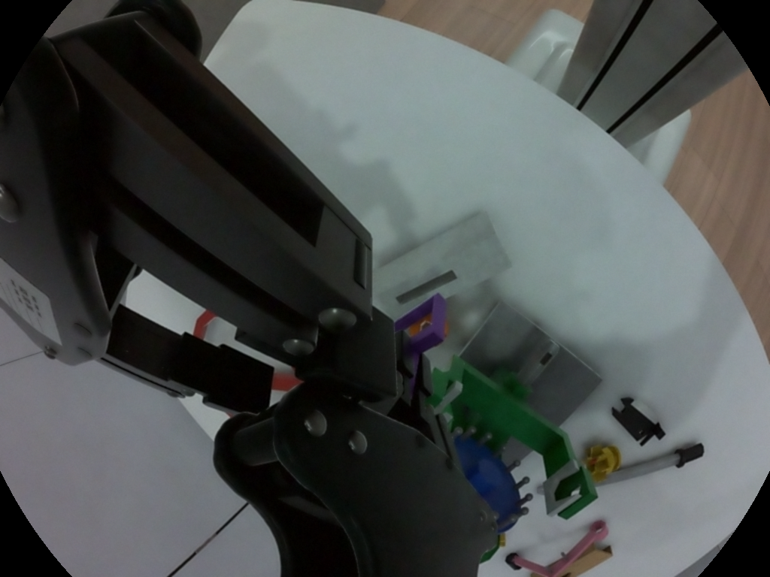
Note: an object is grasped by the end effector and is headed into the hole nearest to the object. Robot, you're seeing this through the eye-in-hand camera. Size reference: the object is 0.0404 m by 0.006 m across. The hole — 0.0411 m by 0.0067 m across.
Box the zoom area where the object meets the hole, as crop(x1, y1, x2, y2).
crop(300, 190, 490, 380)
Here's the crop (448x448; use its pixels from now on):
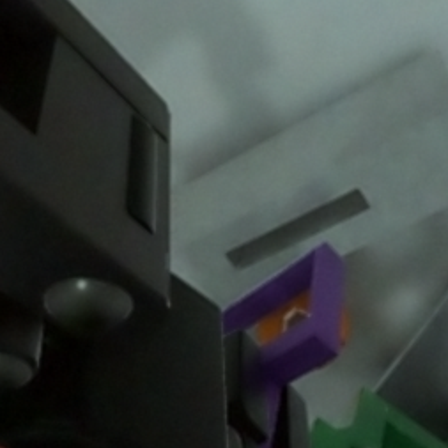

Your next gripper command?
Twist the object 11° clockwise, as seen from its tail end. Move the object 6 mm right and 13 mm farther from the camera. Then guide it straight in.

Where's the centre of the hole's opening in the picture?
(295, 231)

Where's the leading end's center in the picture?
(257, 296)

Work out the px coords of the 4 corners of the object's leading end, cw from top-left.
(182, 332), (325, 235), (343, 253), (199, 346)

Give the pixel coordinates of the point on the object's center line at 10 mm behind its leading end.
(250, 330)

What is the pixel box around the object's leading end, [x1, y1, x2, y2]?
[182, 235, 343, 346]

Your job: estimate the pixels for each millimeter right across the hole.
3.9

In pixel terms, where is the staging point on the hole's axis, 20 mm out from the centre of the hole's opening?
(289, 277)

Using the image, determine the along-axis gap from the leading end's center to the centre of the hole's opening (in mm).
44 mm

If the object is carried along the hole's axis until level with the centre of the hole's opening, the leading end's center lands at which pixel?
(278, 185)

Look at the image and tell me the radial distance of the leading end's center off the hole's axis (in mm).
14 mm
